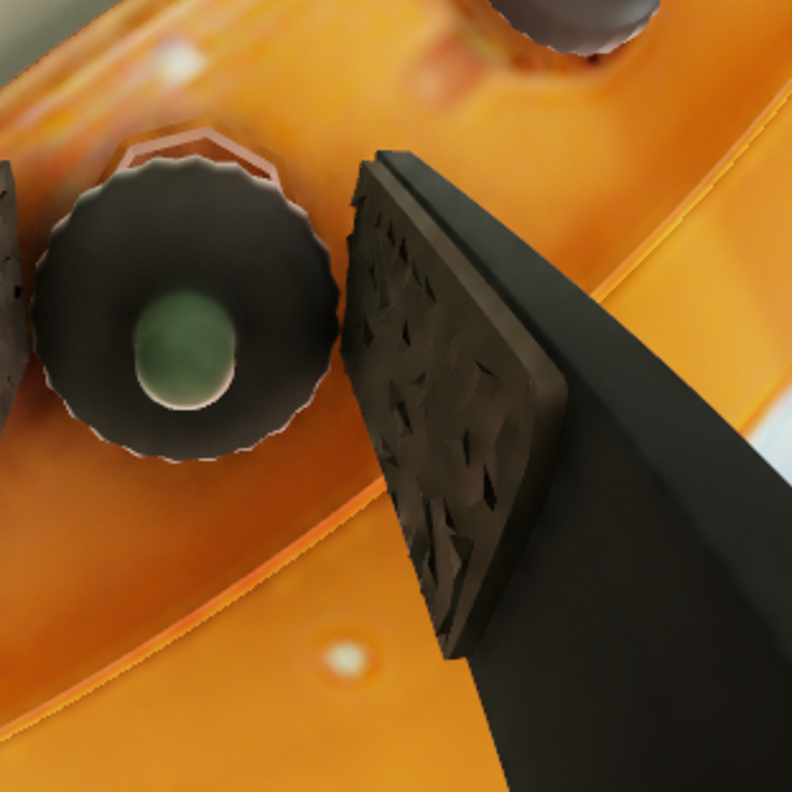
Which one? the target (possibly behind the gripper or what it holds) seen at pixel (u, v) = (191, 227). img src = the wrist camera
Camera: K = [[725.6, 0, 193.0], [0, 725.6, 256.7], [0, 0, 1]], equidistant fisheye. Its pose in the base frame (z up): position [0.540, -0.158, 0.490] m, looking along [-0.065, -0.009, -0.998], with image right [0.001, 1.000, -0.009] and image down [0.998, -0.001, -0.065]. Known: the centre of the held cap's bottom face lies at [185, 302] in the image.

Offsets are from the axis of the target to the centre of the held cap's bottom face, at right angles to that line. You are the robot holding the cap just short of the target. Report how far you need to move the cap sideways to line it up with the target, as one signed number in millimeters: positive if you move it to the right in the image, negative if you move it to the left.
+1 mm
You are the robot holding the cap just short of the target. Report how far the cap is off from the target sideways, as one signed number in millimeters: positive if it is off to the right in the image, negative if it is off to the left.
-1 mm
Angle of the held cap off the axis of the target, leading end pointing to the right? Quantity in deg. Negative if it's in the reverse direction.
-1
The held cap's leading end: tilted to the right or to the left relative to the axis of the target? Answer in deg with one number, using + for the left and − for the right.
1
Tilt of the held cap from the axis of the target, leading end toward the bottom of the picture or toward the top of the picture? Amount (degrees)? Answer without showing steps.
Up, 16 degrees
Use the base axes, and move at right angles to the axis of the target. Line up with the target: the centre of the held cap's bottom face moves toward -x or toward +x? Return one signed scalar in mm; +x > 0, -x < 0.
-10
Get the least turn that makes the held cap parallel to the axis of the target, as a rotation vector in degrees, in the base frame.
[1, -16, 0]
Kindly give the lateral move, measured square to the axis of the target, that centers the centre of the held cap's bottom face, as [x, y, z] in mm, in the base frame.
[-9.8, 0.7, 0.0]
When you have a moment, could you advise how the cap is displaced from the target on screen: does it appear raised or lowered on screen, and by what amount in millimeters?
Lowered, 10 mm
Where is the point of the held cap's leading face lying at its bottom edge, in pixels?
[185, 435]
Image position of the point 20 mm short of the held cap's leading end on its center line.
[184, 357]
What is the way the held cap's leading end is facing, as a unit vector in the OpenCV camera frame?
[-0.01, -0.20, 0.98]
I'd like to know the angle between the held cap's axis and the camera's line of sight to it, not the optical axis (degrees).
15 degrees
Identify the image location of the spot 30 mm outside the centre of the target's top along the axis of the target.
[188, 192]
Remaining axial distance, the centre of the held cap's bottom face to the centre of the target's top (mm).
Hard to tell from nearly end-on: roughly 1 to 12 mm. A look from the side would settle it.
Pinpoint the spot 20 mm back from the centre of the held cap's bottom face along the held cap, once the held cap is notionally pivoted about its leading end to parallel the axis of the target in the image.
[180, 301]
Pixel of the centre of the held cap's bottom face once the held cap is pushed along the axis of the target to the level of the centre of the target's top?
[186, 302]
